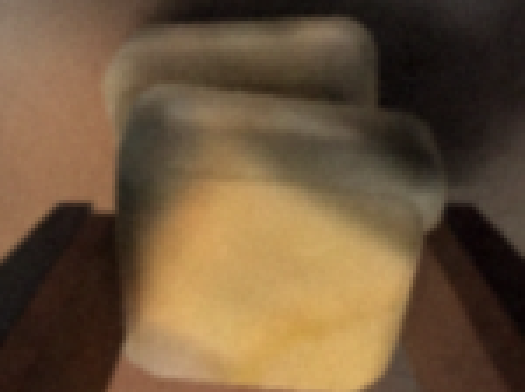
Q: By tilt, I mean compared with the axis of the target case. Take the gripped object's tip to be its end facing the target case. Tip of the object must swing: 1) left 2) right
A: 2

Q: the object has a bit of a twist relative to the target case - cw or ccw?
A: cw

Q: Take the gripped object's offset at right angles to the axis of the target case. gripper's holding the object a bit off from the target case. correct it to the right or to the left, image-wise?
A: to the left

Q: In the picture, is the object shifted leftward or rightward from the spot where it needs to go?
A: It's shifted rightward.

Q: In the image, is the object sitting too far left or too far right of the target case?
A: Right

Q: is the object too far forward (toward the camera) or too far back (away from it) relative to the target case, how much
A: too far forward, 2.0 mm

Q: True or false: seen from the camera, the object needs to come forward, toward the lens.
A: False

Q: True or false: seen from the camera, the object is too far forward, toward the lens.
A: True

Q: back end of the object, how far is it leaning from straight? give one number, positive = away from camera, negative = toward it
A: -4°

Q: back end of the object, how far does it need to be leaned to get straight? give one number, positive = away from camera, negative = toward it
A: +4°

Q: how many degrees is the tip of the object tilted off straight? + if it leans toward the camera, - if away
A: -4°

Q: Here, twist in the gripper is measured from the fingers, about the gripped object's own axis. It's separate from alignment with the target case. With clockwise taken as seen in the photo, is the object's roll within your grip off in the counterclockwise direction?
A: No

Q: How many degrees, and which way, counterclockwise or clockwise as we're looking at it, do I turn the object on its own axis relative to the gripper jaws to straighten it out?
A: 7 degrees counterclockwise
